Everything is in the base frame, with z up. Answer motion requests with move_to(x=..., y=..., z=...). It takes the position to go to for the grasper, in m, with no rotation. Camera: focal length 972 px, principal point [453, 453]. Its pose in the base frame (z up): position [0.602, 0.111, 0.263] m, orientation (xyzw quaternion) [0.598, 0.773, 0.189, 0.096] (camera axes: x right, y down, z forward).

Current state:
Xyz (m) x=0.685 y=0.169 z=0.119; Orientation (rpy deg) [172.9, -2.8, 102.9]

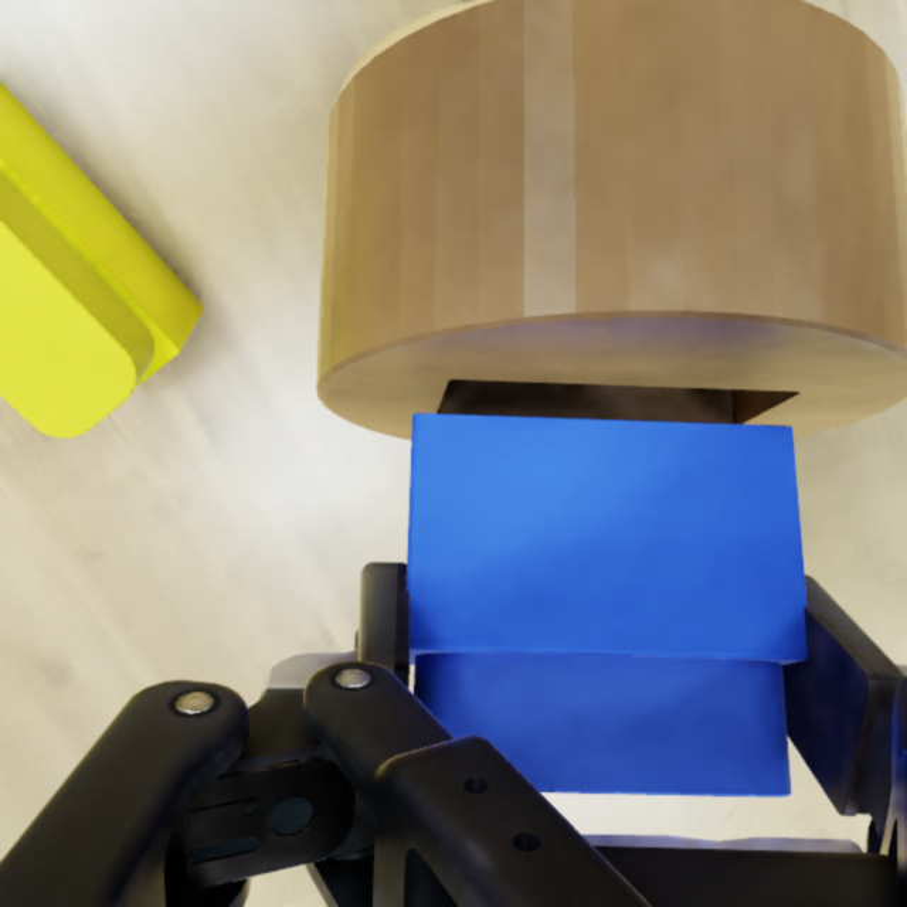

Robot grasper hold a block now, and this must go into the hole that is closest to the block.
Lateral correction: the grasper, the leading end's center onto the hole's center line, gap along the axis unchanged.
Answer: move_to(x=0.690, y=0.176, z=0.110)
